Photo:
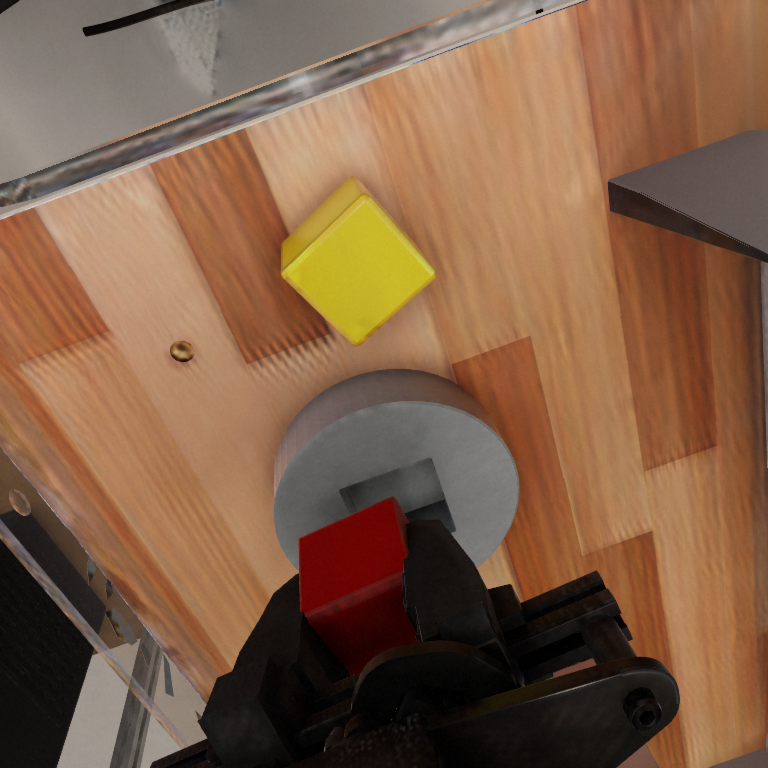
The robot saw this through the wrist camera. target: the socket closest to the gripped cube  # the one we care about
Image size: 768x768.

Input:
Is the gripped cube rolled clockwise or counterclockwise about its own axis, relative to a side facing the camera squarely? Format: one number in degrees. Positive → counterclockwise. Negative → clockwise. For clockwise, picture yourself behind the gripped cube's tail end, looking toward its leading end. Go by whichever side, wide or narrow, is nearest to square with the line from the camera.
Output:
17
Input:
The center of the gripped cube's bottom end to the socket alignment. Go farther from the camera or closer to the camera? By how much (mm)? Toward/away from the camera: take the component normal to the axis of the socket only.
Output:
Farther, 11.5 mm
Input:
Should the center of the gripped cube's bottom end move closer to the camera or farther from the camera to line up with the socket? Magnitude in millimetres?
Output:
Farther, 11.5 mm
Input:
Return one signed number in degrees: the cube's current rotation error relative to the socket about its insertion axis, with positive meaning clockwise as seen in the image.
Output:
-6
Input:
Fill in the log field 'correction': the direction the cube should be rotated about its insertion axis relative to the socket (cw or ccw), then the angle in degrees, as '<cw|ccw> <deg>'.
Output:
cw 6
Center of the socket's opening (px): x=399, y=511
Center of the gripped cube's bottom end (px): x=367, y=550
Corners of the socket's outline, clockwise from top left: x=338, y=489, x=430, y=456, x=457, y=530, x=371, y=561
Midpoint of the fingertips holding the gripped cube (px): x=375, y=581
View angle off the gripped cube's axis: 43°
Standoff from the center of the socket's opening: 27.0 mm
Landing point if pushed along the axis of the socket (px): x=357, y=491
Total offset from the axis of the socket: 16.5 mm
